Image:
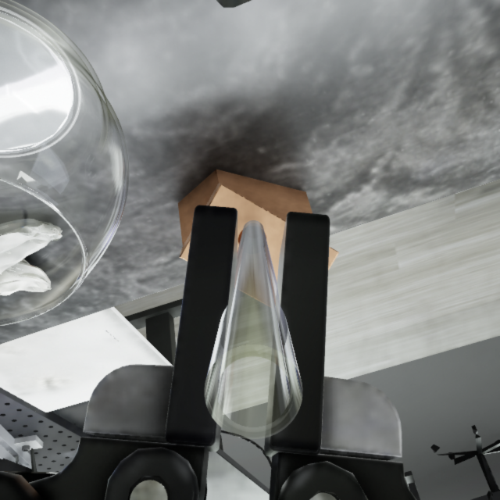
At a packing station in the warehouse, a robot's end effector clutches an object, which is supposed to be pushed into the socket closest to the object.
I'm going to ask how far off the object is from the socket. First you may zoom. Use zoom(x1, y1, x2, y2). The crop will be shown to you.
zoom(200, 180, 300, 280)
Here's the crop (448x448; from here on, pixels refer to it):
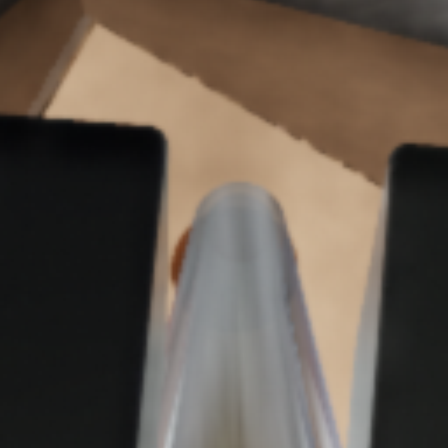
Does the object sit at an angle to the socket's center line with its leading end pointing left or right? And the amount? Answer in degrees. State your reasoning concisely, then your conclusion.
Leading end at (239, 228)
50 mm back along its center line: (239, 273)
If it were straight, that would be at (289, 284)
The difference has a component of 49.7 px left
At about 11.28 px/mm, that's 49.7 / 11.28 = 4.4 mm
Its tail end leans asin(4.4 / 50) = 5° that way, so its leading end points right
Answer: 5 degrees right
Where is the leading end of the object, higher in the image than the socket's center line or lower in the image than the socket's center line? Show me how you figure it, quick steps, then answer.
Leading end at (239, 228), socket at (235, 270)
Gap along the axis ≈ 0.6 mm
Pushed straight in, it lands at (238, 227)
Its miss has a component of 42.4 px toward the top of the picture
Scale that way ≈ 9.13 px/mm
Offset = 42.4 / 9.13 = 4.6 mm
Answer: higher
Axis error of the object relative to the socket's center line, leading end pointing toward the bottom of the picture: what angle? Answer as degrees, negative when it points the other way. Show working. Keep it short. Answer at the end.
Leading end at (239, 228)
50 mm back along its center line: (239, 273)
If it were straight, that would be at (289, 284)
The difference has a component of 11.6 px toward the top of the picture
At about 11.25 px/mm, that's 11.6 / 11.25 = 1.0 mm
Its tail end leans asin(1.0 / 50) = 1° that way, so its leading end points toward the bottom of the picture
Answer: +1
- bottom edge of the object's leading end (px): (239, 275)
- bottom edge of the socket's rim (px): (235, 333)
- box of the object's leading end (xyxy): [192, 181, 286, 274]
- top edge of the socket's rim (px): (235, 206)
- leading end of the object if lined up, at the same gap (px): (235, 270)
